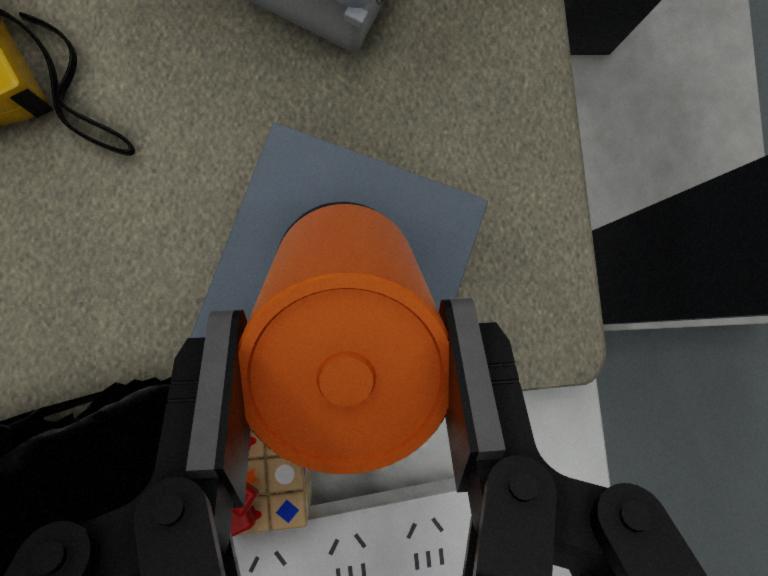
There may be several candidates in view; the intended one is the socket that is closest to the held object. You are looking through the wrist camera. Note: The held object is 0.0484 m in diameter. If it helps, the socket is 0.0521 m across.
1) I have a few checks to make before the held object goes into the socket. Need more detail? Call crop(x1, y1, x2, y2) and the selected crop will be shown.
crop(150, 30, 540, 420)
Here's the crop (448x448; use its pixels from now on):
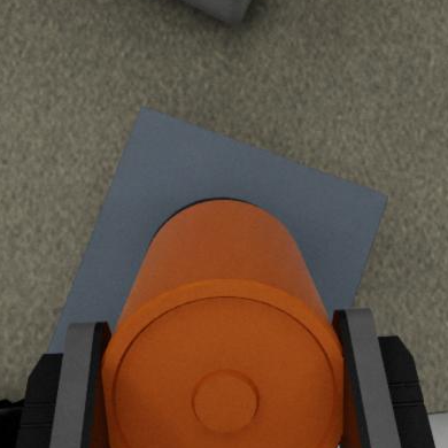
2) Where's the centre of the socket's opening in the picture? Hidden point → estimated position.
[221, 273]
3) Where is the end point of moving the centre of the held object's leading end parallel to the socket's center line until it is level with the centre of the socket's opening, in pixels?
[223, 287]
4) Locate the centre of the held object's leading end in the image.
[224, 279]
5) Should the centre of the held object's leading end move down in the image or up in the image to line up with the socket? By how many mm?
Up, 4.7 mm
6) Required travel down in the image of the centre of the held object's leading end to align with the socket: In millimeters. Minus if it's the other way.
-4.7
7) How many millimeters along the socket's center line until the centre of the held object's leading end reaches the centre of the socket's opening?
Hard to tell when looking along the axis: about 21 to 45 mm. A side view would settle it.
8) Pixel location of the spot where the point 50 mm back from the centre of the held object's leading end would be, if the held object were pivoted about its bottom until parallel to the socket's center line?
[226, 254]
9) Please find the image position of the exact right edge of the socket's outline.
[299, 274]
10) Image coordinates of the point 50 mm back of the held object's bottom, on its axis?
[224, 341]
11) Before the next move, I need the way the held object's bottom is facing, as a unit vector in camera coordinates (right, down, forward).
[-0.07, -0.31, 0.95]
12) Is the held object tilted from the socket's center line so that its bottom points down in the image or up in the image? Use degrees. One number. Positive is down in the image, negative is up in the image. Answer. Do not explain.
-23
